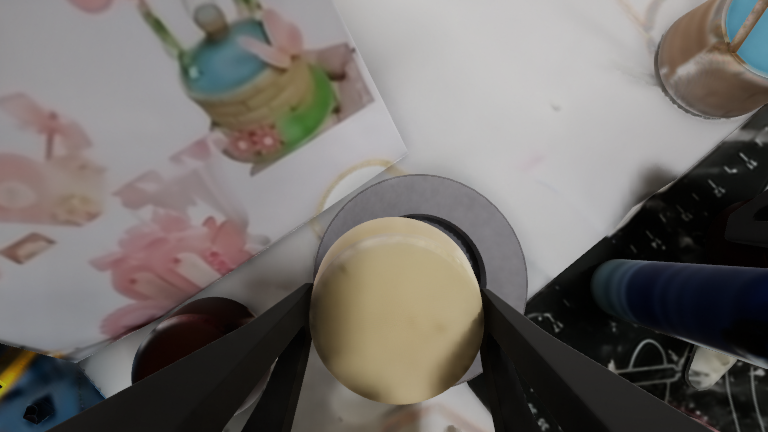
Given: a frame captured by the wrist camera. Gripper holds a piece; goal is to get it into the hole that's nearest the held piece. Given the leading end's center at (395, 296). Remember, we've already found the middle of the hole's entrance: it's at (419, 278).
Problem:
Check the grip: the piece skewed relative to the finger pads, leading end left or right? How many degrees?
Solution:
0 degrees
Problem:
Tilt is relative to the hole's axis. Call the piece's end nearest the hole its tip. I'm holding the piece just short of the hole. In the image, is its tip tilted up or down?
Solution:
Up
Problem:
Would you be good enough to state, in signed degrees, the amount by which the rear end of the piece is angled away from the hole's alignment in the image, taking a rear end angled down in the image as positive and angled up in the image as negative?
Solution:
+9°
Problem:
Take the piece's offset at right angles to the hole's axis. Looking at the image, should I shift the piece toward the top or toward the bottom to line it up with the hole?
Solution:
Shift it toward the top of the image.
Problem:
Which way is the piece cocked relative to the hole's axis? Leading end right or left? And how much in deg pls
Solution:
0 degrees
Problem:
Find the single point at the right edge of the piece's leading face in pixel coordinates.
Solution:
(477, 297)
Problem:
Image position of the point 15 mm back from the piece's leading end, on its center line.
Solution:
(395, 309)
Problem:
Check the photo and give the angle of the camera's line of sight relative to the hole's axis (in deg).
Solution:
6
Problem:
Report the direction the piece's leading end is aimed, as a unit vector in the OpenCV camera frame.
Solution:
[0.04, -0.05, 1.00]
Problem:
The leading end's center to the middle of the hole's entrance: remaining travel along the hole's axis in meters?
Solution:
Hard to tell when looking along the axis: roughly 0.0280 to 0.0460 m. A look from the side would settle it.
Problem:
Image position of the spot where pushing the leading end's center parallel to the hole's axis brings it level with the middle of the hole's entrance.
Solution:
(395, 287)
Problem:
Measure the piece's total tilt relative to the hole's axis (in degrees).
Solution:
9
